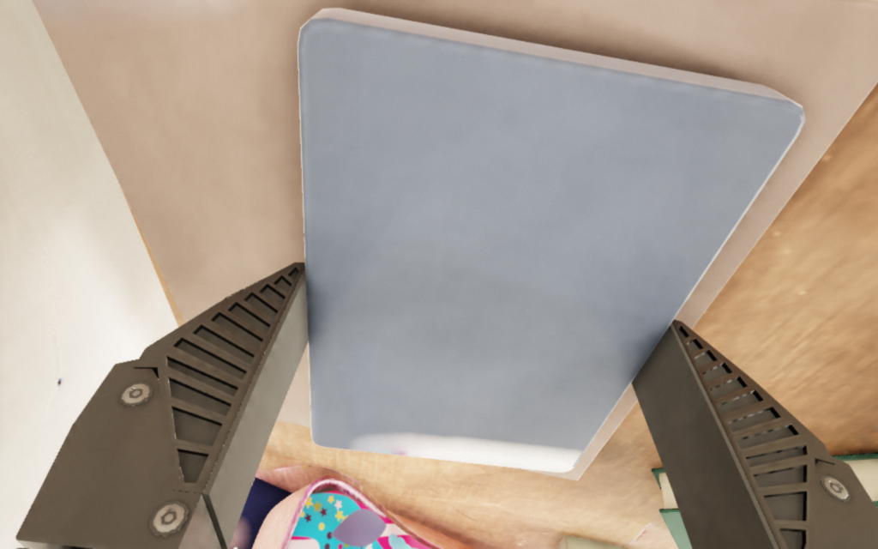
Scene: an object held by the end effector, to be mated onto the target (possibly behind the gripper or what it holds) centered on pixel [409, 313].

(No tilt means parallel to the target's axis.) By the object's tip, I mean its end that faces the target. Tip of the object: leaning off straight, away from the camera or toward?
Away
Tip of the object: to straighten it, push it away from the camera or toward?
Toward
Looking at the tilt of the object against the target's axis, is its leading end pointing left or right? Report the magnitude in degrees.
Left, 6°
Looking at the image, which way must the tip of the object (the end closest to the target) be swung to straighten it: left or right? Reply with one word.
right
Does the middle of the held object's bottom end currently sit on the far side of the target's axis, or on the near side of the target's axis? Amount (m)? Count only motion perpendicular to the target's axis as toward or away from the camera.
Near side, 0.0311 m
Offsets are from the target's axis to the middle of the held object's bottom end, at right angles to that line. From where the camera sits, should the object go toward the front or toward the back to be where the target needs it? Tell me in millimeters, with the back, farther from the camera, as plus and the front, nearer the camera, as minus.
+31.1 mm
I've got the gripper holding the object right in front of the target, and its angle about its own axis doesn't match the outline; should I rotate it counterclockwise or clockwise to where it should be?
Rotate it 3° counterclockwise.
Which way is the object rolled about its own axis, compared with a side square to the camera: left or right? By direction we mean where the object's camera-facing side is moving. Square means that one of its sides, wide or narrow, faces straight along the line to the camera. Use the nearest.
Right
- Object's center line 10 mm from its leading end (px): [484, 324]
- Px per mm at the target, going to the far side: 1.7
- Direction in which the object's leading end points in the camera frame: [0.03, -0.63, 0.78]
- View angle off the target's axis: 50°
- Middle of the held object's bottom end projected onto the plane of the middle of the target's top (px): [486, 268]
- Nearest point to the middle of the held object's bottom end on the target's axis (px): [401, 345]
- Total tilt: 9°
